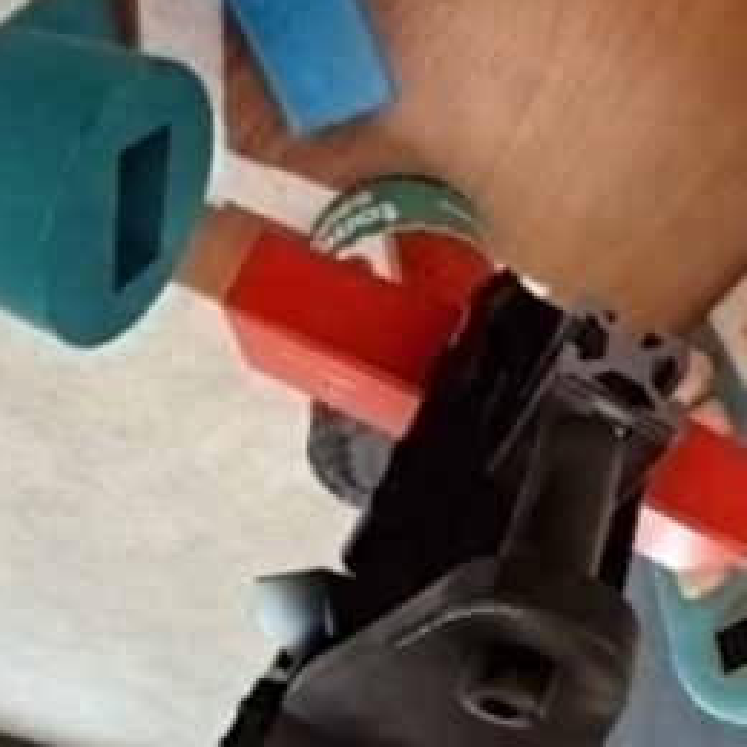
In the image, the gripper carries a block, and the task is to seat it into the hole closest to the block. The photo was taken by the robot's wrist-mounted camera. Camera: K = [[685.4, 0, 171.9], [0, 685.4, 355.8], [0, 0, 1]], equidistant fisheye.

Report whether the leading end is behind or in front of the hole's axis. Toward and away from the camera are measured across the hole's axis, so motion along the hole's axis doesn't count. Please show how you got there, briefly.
Leading end at (253, 303), hole at (141, 210)
Gap along the axis ≈ 28.9 mm
Pushed straight in, it lands at (110, 243)
Its miss has a component of 15.9 px toward the viewer
Scale that way ≈ 2.49 px/mm
Offset = 15.9 / 2.49 = 6.4 mm
So: in front

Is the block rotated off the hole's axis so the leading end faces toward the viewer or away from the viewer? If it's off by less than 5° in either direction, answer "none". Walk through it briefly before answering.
If it were straight, the block would be seen about 75° from end-on
It's seen about 73° from end-on
Its rear end leans 75 - 73 = 2° toward the viewer, so its leading end points away from the viewer
So: none

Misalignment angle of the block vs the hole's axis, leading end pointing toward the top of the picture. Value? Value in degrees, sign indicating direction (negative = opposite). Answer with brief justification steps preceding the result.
Leading end at (253, 303)
50 mm back along its center line: (534, 430)
If it were straight, that would be at (533, 428)
The difference has a component of 0.3 px toward the bottom of the picture
At about 6.46 px/mm, that's 0.3 / 6.46 = 0.0 mm
Its rear end leans asin(0.0 / 50) = 0° that way
So: 0

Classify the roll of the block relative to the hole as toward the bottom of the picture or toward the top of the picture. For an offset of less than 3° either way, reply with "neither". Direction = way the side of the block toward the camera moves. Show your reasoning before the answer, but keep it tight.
Across its leading end, its midline runs from (233, 340) to (273, 267)
Matched to the hole, that would run from (232, 325) to (272, 283)
So it's rolled about 33° toward the bottom of the picture
So: down

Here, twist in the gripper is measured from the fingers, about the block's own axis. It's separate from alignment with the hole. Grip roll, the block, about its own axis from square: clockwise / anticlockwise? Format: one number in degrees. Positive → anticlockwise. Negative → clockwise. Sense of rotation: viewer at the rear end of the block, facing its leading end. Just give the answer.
24

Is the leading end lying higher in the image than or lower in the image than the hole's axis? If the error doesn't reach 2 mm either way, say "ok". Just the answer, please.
lower

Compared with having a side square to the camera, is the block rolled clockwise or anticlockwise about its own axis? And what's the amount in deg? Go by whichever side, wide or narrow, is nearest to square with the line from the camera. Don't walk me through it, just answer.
18° clockwise

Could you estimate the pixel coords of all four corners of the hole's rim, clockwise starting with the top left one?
(118, 151), (171, 121), (159, 256), (113, 296)

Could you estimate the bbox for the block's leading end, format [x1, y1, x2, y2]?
[217, 225, 281, 367]

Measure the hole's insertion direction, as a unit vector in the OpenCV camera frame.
[-0.85, -0.40, 0.34]
